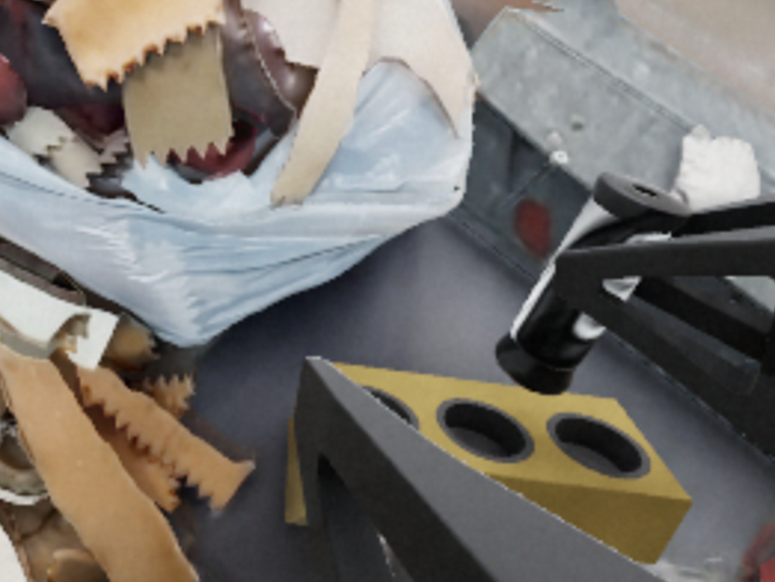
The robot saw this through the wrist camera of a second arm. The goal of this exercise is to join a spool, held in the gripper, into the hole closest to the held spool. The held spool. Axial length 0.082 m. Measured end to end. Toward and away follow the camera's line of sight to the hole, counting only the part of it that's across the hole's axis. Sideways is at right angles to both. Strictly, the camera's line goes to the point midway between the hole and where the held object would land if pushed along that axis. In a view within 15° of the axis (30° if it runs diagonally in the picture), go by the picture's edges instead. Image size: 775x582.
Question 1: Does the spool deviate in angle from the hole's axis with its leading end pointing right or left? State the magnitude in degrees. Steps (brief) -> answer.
Leading end at [529, 370]
50 mm back along its center line: [596, 268]
If it were straight, that would be at [576, 258]
The difference has a component of 22.6 px right
At about 3.25 px/mm, that's 22.6 / 3.25 = 7.0 mm
Its tail end leans asin(7.0 / 50) = 8° that way, so its leading end points left
Final answer: Left, 8°
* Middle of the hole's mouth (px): [483, 428]
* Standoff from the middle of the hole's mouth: 31.0 mm
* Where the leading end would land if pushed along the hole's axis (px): [503, 431]
